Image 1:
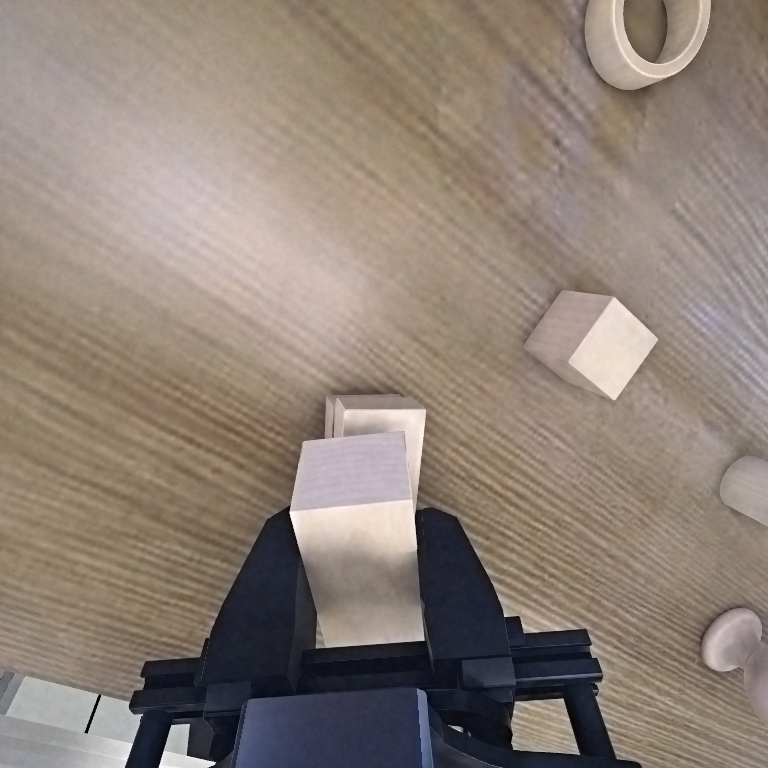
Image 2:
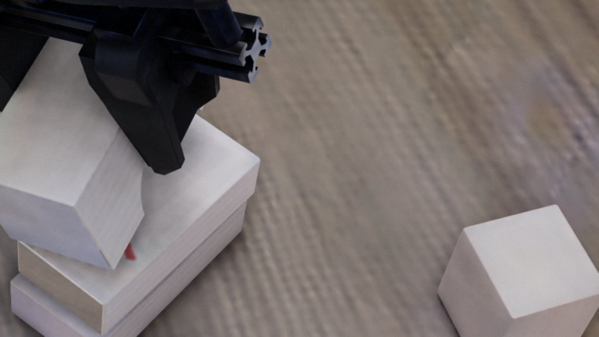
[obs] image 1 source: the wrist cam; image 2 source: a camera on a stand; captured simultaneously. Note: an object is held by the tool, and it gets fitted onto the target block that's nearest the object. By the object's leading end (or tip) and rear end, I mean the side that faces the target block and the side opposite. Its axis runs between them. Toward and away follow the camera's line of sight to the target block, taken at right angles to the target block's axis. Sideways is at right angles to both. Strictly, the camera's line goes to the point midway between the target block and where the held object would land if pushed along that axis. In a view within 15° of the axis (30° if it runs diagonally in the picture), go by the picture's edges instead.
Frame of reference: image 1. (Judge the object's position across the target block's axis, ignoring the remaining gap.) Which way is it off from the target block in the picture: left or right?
Left

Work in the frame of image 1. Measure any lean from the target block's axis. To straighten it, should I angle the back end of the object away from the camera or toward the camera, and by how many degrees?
Toward the camera, 7.6 degrees

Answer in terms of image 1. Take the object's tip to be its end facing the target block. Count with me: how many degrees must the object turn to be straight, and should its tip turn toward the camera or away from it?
7.6 degrees, away from the camera.

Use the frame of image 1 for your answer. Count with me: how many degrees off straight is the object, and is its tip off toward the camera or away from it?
7.6 degrees, toward the camera.

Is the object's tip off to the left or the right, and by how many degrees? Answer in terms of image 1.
The right, 18.6°

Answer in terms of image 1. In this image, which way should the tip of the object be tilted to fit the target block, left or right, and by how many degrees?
Left, 18.6 degrees

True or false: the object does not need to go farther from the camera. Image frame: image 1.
False

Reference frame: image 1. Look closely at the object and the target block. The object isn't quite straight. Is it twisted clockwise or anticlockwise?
anticlockwise

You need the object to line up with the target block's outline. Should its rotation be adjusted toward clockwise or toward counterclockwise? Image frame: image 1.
It should be adjusted toward clockwise.
